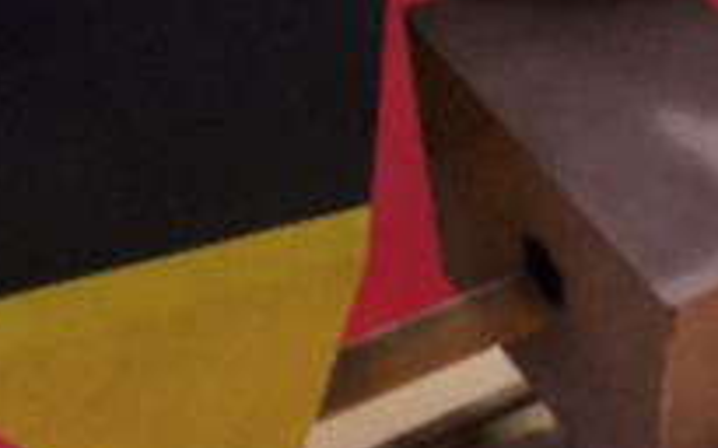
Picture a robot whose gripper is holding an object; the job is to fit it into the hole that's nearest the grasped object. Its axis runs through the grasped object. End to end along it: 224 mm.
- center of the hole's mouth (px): (543, 272)
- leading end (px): (533, 297)
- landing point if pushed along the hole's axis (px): (545, 292)
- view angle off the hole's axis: 70.8°
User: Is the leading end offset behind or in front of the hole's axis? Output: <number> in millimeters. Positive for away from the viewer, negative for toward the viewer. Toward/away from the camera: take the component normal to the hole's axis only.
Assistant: 2.6
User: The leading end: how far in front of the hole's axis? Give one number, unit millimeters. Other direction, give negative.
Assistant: -2.6
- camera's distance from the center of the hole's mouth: 14.1 cm
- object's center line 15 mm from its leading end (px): (423, 344)
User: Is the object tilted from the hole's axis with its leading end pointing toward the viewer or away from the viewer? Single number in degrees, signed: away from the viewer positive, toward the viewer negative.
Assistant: 0.8
